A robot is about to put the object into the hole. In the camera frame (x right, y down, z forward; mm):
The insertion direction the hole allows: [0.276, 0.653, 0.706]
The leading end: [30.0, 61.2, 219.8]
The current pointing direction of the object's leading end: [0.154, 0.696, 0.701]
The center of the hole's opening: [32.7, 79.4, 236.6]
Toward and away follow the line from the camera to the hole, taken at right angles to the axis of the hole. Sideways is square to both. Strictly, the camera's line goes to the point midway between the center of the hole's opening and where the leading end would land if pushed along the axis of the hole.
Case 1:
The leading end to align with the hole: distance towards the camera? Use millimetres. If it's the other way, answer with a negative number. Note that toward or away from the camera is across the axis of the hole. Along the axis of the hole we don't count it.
0.7

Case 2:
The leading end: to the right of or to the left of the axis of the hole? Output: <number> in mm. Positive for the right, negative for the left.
4.6

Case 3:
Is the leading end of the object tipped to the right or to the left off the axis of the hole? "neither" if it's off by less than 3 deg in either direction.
Left
